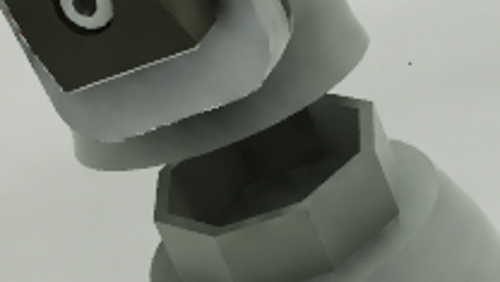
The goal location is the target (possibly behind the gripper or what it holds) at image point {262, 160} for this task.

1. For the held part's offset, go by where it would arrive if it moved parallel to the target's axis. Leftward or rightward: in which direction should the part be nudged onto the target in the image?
Rightward

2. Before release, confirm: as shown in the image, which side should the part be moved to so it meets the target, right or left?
Right

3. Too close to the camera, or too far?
Too far.

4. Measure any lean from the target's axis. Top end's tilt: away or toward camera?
away
